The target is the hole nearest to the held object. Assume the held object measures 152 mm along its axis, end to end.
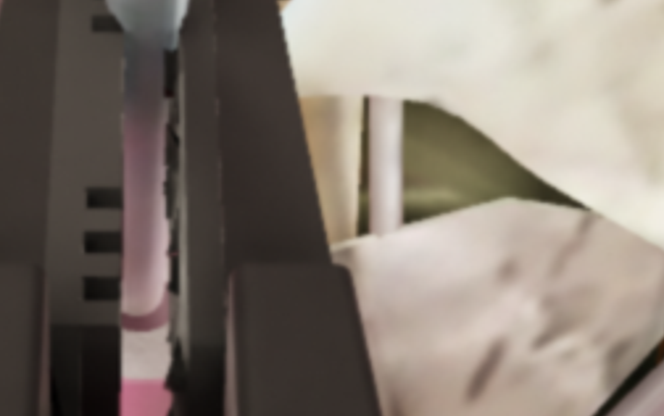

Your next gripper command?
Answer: Tilt the held object's rear end 2° to the right and 23° further from the camera, pivoting on its leading end. Move the held object 1.0 mm further from the camera. Then push it straight in.
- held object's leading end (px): [136, 290]
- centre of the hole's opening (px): [136, 300]
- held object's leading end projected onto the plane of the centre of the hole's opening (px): [134, 308]
